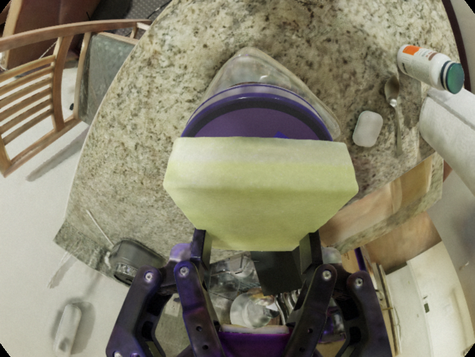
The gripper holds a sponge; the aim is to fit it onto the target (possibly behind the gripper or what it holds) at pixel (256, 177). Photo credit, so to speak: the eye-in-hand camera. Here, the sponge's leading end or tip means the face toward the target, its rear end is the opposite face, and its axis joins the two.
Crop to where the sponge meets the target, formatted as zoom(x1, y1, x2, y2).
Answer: zoom(170, 50, 430, 310)
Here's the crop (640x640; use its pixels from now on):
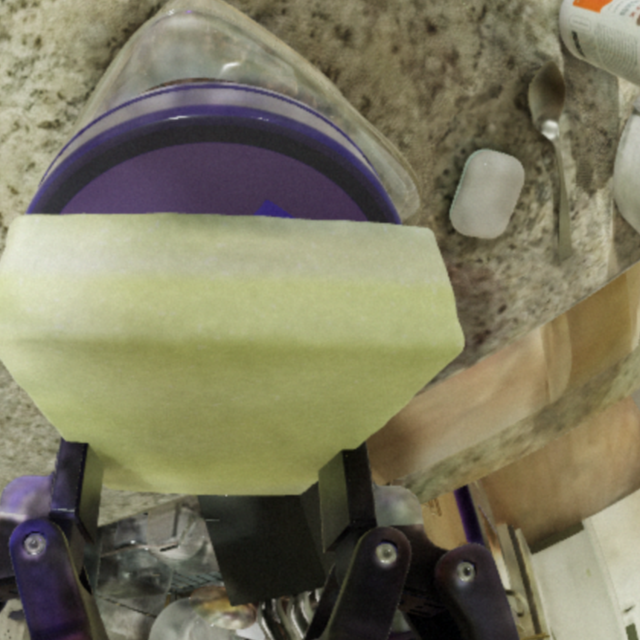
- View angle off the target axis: 40°
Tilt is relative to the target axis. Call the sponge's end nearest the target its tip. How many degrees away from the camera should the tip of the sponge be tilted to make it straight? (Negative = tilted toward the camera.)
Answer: 20°
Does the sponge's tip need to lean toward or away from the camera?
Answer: It needs to lean away from the camera.
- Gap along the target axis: 19.9 mm
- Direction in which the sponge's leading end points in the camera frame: [0.06, -0.86, 0.50]
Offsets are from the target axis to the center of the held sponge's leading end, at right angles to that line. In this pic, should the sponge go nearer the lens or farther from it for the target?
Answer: Nearer
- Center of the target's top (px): (211,314)
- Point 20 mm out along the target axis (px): (211,366)
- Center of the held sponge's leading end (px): (213,370)
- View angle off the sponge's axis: 66°
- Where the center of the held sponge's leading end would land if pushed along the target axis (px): (213,318)
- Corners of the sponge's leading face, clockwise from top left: (6,210), (440,223), (300,437), (110,431)
